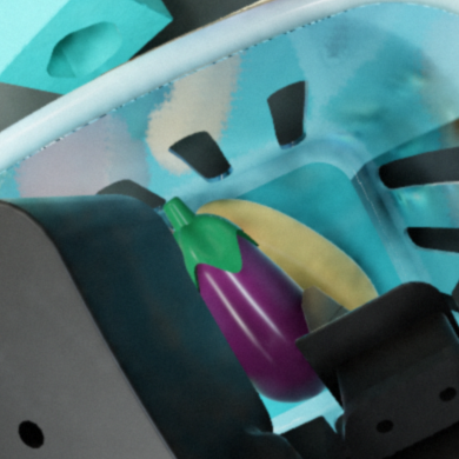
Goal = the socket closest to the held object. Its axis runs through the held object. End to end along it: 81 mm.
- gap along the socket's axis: 62 mm
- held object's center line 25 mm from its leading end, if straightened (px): (210, 268)
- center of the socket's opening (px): (85, 51)
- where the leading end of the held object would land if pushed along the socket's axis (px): (84, 51)
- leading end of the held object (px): (169, 200)
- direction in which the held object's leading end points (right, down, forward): [-0.59, -0.80, -0.12]

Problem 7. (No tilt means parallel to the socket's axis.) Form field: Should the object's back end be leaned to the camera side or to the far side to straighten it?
The back end should be leaned 18° to the camera side.

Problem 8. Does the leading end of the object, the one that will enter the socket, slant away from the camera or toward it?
toward

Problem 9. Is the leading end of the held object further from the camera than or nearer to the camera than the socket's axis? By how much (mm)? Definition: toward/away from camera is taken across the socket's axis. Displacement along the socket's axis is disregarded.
0 mm
